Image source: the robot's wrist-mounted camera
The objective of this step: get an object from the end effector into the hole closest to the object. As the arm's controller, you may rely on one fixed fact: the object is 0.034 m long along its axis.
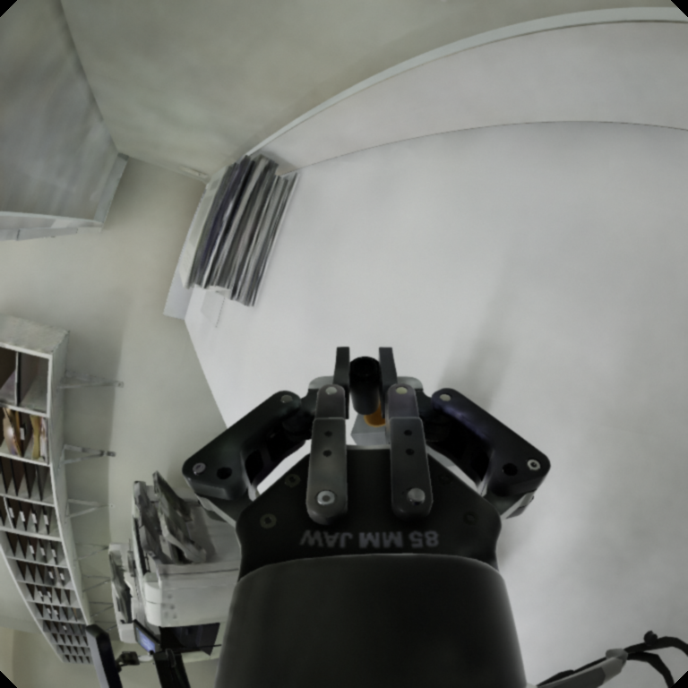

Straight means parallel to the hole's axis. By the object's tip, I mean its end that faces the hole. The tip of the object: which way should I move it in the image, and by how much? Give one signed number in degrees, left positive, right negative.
-15°
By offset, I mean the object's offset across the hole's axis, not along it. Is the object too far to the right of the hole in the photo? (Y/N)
N
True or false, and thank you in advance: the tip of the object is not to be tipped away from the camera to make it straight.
True
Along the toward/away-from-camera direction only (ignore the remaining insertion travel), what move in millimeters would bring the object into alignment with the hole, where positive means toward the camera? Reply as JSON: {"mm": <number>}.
{"mm": -6.0}
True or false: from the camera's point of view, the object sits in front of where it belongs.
True
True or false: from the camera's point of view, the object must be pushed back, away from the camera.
True
